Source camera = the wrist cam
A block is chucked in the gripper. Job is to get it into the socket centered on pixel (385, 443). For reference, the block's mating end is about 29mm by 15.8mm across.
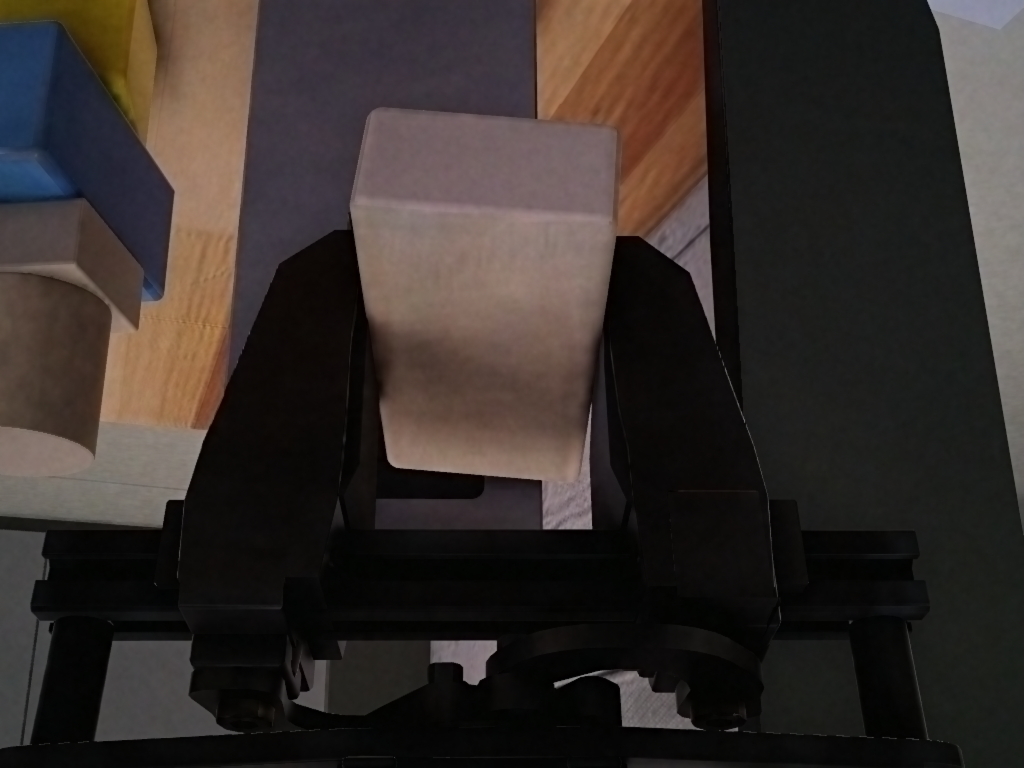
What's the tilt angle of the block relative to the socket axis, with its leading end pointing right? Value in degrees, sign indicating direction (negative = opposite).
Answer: -1
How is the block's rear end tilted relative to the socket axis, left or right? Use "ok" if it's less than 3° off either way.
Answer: ok
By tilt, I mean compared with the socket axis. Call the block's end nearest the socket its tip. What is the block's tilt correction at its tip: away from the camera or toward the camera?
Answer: The tip needs 10° away from the camera.
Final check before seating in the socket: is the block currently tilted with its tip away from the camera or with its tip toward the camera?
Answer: It is tilted with its tip 10° toward the camera.
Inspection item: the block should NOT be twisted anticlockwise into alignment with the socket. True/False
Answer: False
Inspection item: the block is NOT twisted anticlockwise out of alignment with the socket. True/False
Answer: True
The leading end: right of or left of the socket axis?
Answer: Right
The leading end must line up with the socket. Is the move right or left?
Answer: Left
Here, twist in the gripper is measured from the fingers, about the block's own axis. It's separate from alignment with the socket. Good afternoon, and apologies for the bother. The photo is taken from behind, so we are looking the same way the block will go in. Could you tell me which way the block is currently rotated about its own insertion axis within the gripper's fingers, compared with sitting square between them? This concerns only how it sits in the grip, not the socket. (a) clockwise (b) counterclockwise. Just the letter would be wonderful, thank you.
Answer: a
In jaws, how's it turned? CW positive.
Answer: +5°
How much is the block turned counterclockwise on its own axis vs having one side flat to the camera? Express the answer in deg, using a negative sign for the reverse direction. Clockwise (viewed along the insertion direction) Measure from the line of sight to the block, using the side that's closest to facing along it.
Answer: -5
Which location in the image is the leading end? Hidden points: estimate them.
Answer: (487, 433)
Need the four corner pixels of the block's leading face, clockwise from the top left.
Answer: (400, 382), (584, 398), (579, 487), (386, 470)
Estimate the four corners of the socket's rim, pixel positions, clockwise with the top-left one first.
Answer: (288, 390), (485, 391), (484, 499), (281, 498)
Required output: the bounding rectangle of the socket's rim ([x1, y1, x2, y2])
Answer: [281, 390, 485, 499]
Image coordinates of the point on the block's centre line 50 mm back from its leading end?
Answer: (488, 226)
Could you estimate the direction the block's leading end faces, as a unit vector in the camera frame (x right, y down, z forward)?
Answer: [-0.02, 0.52, 0.85]
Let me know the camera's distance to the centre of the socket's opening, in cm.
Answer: 18.7 cm
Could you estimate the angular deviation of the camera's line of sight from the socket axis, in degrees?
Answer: 19°
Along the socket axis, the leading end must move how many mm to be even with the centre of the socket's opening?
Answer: 2 mm
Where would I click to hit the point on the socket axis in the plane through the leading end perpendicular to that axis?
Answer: (384, 439)
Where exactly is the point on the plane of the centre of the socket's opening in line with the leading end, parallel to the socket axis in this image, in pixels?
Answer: (487, 438)
